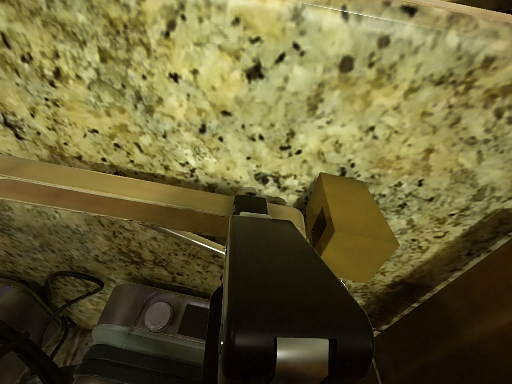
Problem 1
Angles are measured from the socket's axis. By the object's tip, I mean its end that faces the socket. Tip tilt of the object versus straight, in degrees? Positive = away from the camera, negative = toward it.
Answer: +3°

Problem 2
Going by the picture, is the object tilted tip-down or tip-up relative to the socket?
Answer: tip-up

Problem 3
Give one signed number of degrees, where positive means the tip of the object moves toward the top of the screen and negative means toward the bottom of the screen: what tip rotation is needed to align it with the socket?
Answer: -2

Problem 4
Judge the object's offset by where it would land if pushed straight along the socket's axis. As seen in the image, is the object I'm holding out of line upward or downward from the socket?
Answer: downward

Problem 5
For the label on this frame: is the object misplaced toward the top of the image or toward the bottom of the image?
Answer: Bottom
